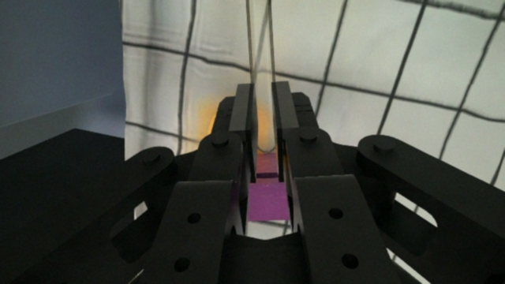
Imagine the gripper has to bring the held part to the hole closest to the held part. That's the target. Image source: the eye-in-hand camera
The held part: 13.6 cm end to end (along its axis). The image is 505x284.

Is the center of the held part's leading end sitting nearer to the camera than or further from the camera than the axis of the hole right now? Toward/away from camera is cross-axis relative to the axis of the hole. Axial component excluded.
Nearer

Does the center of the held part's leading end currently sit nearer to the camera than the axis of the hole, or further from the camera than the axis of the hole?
Nearer

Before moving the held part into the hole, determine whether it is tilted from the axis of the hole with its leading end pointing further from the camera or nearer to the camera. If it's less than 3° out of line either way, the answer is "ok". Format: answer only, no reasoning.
Further

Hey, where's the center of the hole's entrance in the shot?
[268, 175]

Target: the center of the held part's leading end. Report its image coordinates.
[267, 152]

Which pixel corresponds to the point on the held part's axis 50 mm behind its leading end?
[260, 37]

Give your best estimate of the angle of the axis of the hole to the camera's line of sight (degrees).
64.5°

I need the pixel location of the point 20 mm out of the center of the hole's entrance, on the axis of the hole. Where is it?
[266, 137]

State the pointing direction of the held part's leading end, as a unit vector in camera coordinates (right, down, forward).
[0.07, 0.92, 0.40]

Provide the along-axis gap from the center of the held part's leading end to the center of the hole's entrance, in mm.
14 mm

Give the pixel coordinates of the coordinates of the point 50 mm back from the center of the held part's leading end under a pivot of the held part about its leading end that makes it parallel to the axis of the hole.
[261, 37]

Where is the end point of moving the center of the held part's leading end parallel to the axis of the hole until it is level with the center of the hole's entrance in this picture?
[268, 180]
